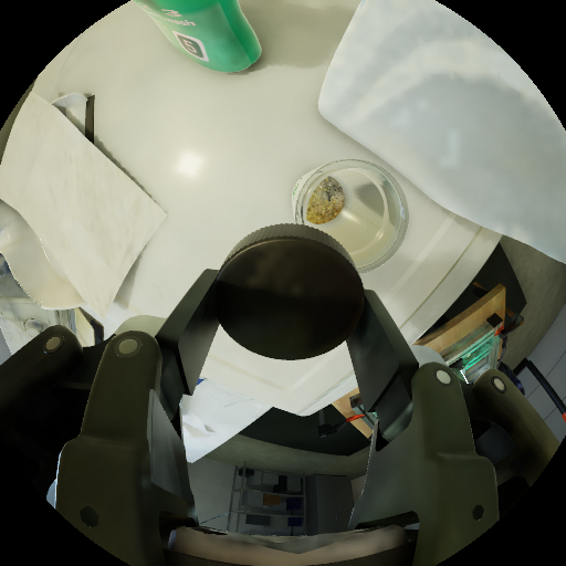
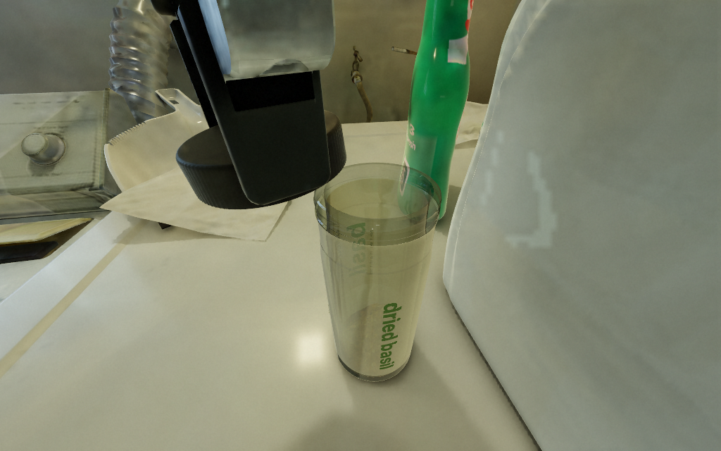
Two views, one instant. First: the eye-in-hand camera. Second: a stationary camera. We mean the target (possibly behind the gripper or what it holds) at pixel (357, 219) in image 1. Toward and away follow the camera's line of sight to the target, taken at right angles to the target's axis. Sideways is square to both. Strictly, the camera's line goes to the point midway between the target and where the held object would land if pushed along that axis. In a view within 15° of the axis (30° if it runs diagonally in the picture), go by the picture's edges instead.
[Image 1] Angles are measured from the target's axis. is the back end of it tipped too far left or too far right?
left

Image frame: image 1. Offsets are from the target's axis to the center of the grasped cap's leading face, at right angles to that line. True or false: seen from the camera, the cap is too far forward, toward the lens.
False

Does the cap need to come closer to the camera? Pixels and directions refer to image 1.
Yes.

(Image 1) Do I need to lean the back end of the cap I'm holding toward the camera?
Yes.

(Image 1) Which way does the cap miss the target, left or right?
left

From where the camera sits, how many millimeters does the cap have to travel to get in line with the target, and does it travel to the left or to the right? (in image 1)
34 mm, to the right
